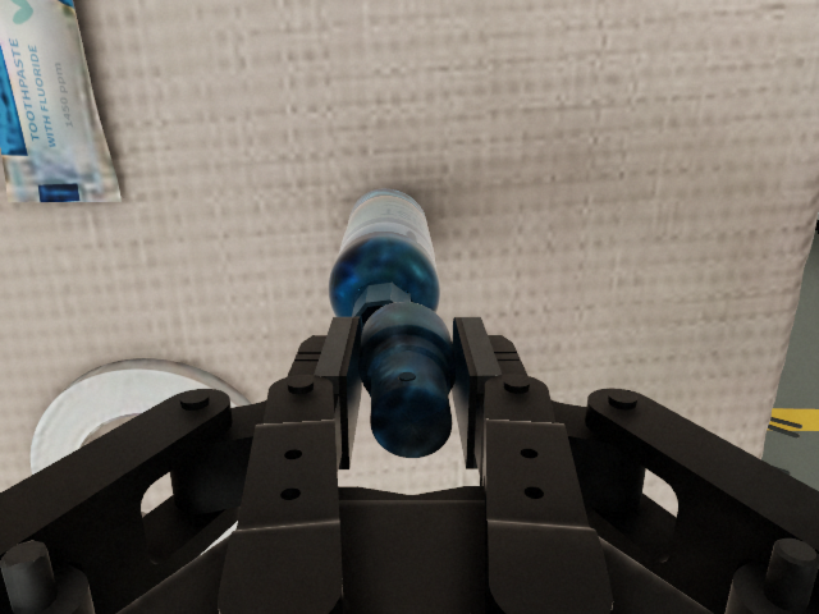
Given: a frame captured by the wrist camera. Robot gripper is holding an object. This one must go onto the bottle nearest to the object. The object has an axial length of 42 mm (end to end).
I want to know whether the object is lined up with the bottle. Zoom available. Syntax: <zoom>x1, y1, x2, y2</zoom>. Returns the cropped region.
<zoom>310, 240, 520, 450</zoom>
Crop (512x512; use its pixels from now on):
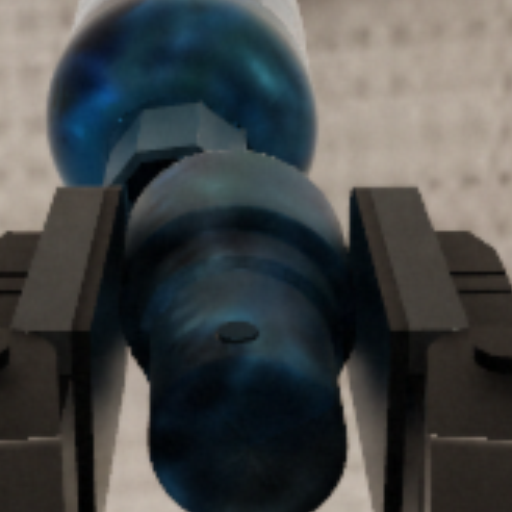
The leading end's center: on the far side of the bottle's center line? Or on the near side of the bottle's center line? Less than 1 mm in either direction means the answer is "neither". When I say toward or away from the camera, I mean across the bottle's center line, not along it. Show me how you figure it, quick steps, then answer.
Leading end at [235, 248], bottle at [176, 218]
Gap along the axis ≈ 14.1 mm
Pushed straight on, it lands at [234, 201]
Its miss has a component of 18.0 px to the near side
Scale that way ≈ 7.71 px/mm
Offset = 18.0 / 7.71 = 2.3 mm
Answer: Near side
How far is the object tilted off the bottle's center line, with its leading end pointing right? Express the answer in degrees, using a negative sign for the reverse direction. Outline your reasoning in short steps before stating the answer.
Leading end at [235, 248]
30 mm back along its center line: [235, 380]
If it were straight, that would be at [238, 376]
The difference has a component of 2.7 px left
At about 10.76 px/mm, that's 2.7 / 10.76 = 0.3 mm
Its back end leans asin(0.3 / 30) = 1° that way, so its leading end points right
Answer: 1
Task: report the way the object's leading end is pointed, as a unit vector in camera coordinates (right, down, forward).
[-0.01, -0.35, 0.93]
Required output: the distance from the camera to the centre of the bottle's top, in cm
18.3 cm
